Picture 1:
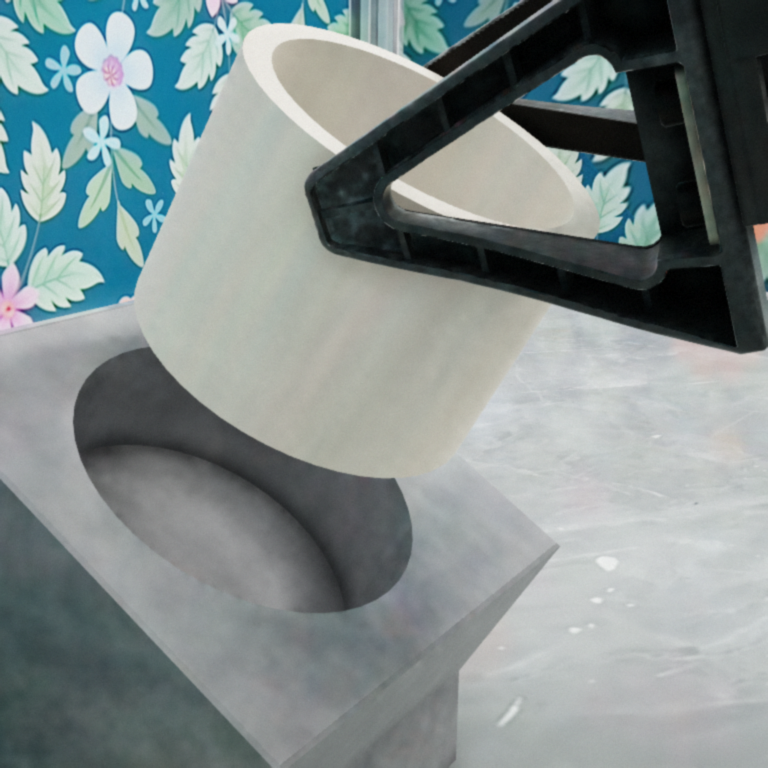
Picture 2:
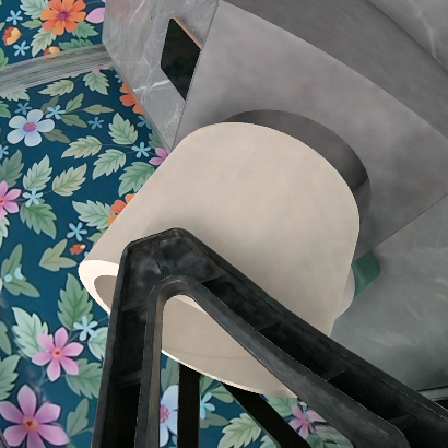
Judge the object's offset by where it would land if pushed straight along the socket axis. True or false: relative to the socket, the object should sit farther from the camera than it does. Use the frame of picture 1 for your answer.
False
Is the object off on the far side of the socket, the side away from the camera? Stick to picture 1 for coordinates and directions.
Yes
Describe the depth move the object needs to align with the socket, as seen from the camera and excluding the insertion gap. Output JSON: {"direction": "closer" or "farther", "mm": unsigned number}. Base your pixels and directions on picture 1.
{"direction": "closer", "mm": 11}
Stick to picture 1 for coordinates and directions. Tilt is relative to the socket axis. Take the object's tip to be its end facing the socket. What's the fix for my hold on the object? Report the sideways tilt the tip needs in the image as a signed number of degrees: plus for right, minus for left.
-2.2°
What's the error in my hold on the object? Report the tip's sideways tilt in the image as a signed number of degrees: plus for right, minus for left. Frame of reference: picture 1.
2.2°
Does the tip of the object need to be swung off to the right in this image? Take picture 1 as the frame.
No.
